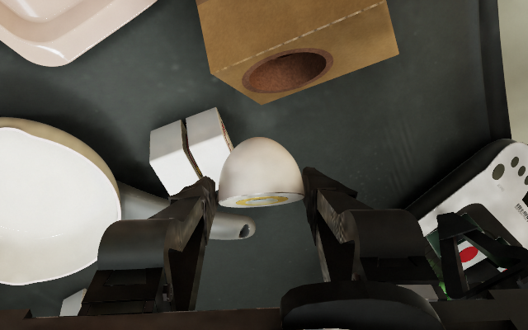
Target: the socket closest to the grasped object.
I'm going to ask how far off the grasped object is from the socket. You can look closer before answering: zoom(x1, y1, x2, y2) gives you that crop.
zoom(90, 20, 360, 290)
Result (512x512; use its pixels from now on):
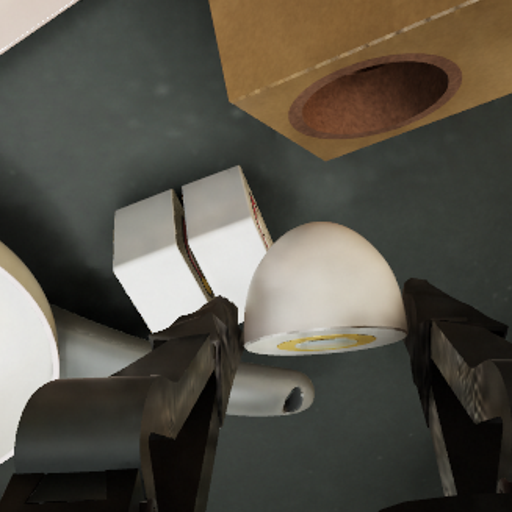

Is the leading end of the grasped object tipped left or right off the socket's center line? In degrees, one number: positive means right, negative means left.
7.2

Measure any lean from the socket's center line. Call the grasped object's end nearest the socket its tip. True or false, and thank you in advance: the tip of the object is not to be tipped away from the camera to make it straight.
True

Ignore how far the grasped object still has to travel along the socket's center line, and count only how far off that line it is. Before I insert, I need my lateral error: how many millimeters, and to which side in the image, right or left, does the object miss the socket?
21.4 mm, left

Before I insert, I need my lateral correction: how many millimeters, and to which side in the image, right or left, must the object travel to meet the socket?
21.4 mm, right
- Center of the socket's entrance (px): x=375, y=100
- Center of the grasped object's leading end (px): x=316, y=224
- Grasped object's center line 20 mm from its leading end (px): x=323, y=303
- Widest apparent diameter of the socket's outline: 151 px
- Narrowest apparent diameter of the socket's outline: 63 px
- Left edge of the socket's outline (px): x=302, y=118
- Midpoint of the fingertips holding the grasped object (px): x=322, y=307
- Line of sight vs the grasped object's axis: 72.7°
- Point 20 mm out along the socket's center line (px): x=392, y=172
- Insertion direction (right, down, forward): [-0.21, -0.95, 0.21]
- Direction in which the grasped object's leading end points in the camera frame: [-0.08, -0.97, 0.23]
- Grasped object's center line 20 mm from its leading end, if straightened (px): x=333, y=301
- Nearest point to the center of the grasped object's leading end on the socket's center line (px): x=401, y=207
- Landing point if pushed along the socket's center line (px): x=293, y=117
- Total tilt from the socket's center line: 7.4°
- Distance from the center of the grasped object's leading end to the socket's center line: 21.5 mm
